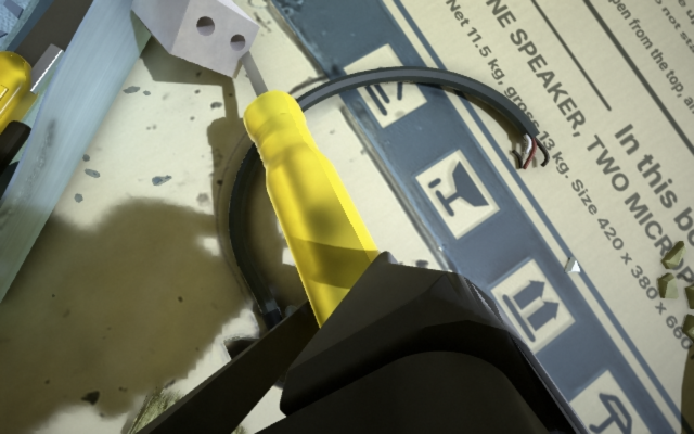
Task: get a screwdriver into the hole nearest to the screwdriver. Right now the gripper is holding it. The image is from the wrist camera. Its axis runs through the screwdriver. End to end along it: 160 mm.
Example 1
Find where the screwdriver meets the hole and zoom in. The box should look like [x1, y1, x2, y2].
[190, 0, 300, 110]
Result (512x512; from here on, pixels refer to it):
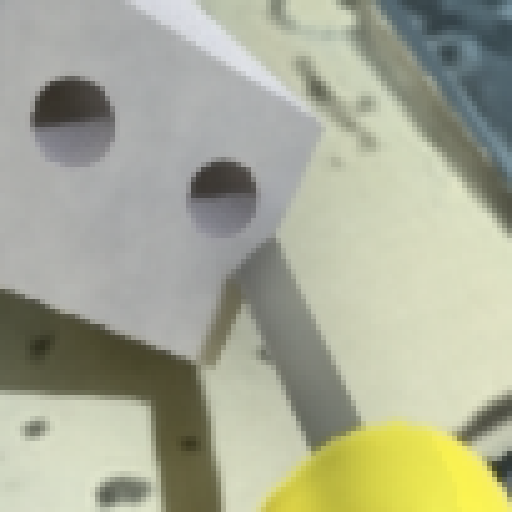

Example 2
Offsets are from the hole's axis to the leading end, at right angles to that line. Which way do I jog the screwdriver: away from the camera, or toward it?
toward

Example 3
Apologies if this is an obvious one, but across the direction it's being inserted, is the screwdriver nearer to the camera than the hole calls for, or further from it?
further

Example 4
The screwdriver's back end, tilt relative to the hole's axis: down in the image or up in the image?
Down

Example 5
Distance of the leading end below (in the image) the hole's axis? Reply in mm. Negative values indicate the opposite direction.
2

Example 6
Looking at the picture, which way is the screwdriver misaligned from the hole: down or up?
Down

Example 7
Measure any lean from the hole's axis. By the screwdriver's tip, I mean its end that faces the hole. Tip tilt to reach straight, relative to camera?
9° toward the camera.

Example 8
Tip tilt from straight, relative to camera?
9° away from the camera.

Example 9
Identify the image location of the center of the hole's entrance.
(222, 199)

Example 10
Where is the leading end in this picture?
(254, 255)

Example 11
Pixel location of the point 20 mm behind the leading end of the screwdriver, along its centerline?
(304, 365)

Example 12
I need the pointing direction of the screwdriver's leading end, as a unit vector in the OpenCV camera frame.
[-0.41, -0.81, 0.42]

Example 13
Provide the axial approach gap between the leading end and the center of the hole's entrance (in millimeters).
3

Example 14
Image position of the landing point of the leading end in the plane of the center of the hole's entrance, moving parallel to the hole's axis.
(240, 240)
